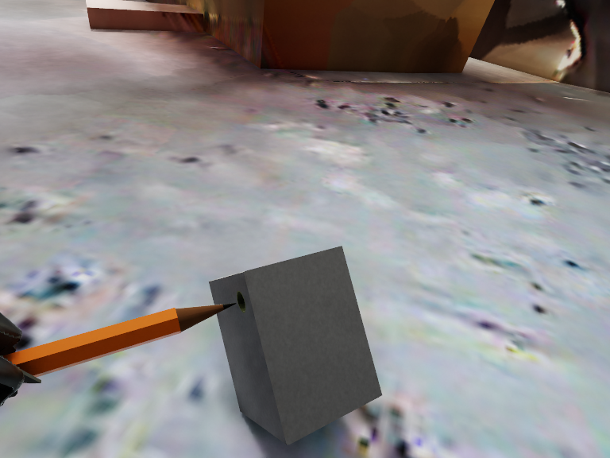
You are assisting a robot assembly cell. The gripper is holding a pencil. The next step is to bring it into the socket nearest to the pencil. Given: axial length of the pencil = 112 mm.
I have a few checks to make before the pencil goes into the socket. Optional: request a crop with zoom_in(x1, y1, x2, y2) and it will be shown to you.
zoom_in(140, 240, 290, 390)
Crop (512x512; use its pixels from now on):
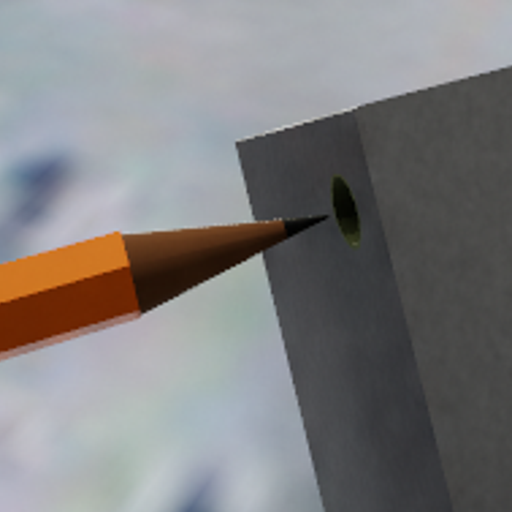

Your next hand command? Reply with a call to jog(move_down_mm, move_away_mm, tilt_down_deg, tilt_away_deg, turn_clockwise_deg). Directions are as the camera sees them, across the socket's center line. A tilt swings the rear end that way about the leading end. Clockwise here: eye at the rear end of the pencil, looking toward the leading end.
jog(0.0, -4.6, 0, -7, 0)

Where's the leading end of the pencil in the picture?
(328,216)

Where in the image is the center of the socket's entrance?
(345,211)

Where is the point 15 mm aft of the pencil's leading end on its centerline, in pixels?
(154,267)

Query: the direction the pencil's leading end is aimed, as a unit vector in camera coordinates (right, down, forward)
[0.90, -0.21, 0.38]

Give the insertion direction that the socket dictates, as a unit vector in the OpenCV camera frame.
[0.85, -0.19, 0.49]

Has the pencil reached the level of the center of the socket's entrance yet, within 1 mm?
Yes

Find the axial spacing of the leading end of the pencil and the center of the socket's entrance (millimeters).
0.1

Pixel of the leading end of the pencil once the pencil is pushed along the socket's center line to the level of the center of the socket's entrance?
(329,215)
